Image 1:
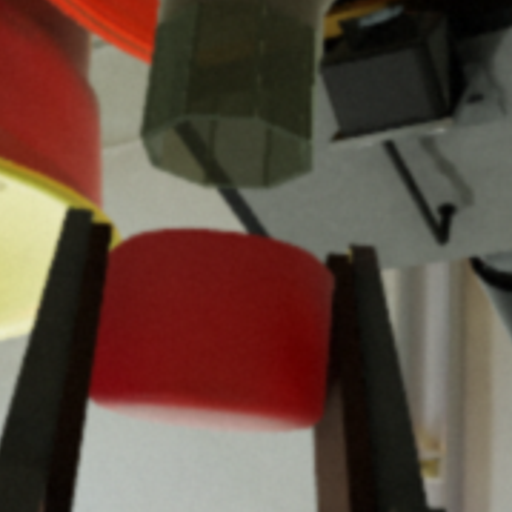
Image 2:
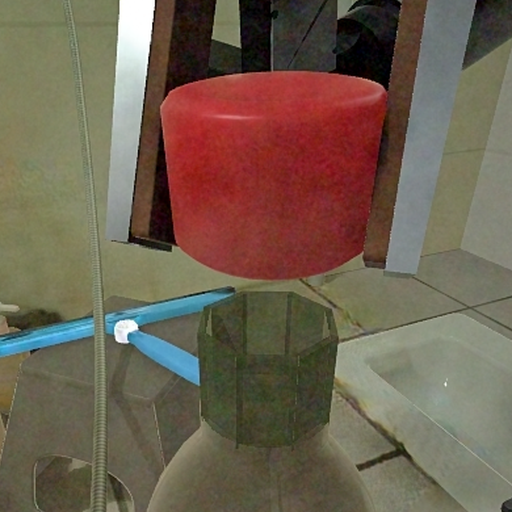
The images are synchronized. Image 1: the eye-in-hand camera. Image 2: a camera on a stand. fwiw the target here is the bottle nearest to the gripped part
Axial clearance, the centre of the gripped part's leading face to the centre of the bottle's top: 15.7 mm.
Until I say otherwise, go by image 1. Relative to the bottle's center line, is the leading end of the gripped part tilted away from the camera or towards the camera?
Towards
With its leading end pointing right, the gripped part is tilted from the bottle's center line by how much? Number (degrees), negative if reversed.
1
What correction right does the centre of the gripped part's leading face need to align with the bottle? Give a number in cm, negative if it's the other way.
-0.03
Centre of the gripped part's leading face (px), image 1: [220, 258]
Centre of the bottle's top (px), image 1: [227, 155]
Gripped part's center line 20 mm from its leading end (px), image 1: [205, 399]
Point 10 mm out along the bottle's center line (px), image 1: [222, 218]
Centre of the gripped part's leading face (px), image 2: [272, 238]
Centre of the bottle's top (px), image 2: [267, 320]
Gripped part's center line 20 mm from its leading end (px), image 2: [273, 107]
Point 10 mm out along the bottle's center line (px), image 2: [269, 269]
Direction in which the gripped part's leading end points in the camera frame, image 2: [0.04, 0.83, 0.56]
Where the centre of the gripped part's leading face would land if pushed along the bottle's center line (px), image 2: [268, 322]
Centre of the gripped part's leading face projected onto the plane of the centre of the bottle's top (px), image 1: [229, 157]
